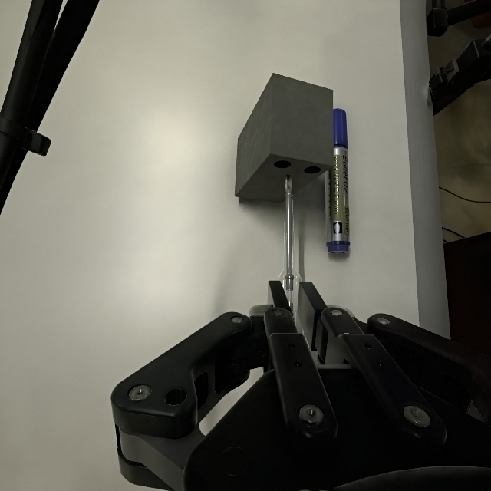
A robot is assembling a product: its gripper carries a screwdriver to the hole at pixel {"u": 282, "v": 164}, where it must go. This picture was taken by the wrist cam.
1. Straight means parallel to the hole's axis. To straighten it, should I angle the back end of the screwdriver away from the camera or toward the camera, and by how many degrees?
Away from the camera, 3 degrees

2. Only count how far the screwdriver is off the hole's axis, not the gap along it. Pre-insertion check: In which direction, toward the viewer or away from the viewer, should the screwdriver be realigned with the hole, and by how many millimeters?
Toward the viewer, 6.6 mm

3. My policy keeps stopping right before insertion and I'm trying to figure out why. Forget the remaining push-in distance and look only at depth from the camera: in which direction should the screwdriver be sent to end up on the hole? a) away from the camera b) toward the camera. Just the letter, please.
b

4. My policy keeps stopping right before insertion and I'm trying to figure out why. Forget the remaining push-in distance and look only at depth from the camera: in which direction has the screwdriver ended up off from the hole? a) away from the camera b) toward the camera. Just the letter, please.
a

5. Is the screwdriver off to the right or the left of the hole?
It's off to the right.

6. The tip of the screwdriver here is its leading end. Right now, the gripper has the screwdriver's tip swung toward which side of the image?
Left
